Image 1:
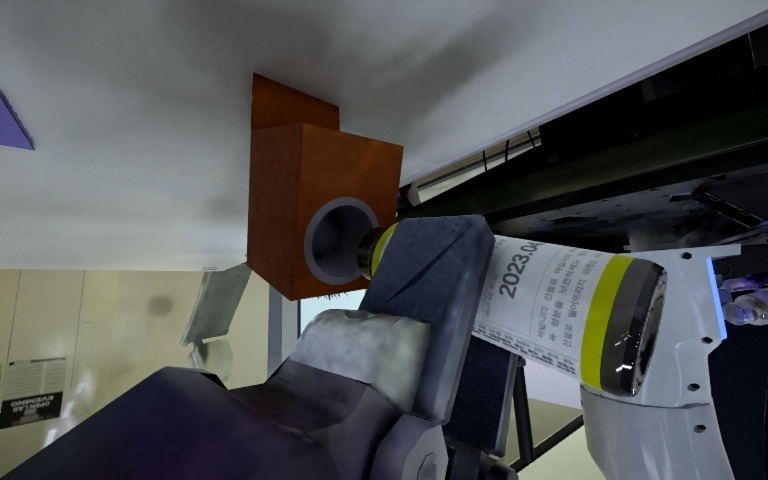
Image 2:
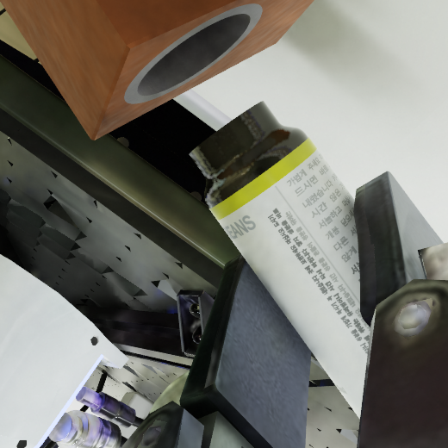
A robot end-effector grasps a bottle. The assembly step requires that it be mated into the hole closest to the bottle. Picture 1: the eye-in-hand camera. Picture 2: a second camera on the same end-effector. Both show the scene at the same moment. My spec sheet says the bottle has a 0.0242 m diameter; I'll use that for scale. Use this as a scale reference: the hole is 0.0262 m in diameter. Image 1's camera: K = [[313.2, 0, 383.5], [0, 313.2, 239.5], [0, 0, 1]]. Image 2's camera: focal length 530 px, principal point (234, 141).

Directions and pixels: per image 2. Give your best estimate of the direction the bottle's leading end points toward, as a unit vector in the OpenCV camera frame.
[-0.59, -0.81, 0.03]
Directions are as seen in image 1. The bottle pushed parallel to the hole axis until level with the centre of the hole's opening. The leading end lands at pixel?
(353, 244)
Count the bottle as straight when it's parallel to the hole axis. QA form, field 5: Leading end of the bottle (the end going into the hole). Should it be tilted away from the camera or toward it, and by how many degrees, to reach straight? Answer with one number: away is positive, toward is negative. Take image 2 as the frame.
2°
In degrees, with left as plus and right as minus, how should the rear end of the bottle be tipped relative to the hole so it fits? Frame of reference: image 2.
+2°
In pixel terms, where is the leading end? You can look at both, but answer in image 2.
(226, 127)
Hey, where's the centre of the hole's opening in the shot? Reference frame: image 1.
(345, 241)
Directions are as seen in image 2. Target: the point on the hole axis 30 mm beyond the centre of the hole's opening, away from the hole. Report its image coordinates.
(282, 184)
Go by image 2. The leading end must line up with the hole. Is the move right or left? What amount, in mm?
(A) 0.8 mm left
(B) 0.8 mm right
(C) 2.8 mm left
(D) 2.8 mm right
D
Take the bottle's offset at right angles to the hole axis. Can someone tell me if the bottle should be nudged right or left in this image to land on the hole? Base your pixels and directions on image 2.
It should be nudged right.
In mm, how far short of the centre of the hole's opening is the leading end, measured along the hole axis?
14.7 mm
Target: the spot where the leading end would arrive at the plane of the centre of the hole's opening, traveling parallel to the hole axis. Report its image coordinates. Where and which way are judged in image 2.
(185, 67)
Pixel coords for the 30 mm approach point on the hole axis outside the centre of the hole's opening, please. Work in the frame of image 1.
(402, 263)
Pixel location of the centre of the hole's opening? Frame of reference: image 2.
(194, 56)
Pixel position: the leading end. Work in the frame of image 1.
(379, 253)
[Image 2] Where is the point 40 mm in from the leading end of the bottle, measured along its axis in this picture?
(345, 293)
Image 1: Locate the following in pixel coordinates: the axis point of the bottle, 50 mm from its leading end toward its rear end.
(531, 297)
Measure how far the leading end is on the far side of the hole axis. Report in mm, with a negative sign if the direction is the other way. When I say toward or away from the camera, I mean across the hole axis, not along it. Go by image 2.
2.8
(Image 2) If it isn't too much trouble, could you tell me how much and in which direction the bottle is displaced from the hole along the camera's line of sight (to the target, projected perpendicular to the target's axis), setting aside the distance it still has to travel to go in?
2.8 mm away from the camera
